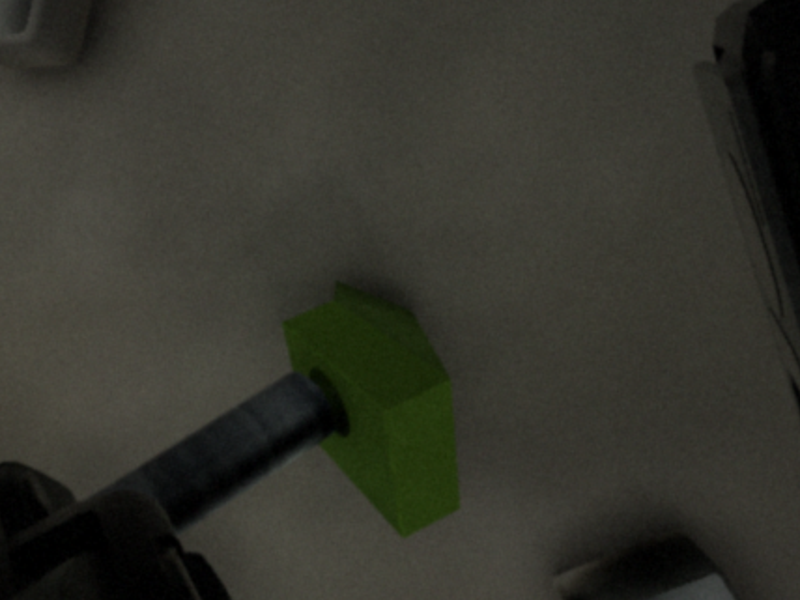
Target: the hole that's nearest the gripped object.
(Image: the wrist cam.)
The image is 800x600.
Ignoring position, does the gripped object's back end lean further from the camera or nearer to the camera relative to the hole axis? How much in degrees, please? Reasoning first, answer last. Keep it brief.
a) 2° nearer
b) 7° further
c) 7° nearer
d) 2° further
If it were straight, the gripped object would be seen about 73° from end-on
It's seen about 66° from end-on
Its back end leans 73 - 66 = 7° nearer to the camera, so its leading end points further from the camera
So: c
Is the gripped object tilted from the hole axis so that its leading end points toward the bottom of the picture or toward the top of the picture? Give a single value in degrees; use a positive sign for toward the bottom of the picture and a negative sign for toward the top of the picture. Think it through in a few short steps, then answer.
Leading end at (316, 399)
30 mm back along its center line: (219, 461)
If it were straight, that would be at (210, 448)
The difference has a component of 15.2 px toward the bottom of the picture
At about 4.17 px/mm, that's 15.2 / 4.17 = 3.6 mm
Its back end leans asin(3.6 / 30) = 7° that way, so its leading end points toward the top of the picture
So: -7
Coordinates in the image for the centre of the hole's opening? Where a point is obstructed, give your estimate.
(328, 402)
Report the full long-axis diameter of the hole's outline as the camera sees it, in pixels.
76 px
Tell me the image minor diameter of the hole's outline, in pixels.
24 px
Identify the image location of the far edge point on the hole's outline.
(318, 406)
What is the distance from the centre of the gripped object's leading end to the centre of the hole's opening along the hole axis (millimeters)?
3.5 mm
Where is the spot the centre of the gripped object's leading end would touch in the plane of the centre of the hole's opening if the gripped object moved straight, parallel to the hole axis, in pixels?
(327, 394)
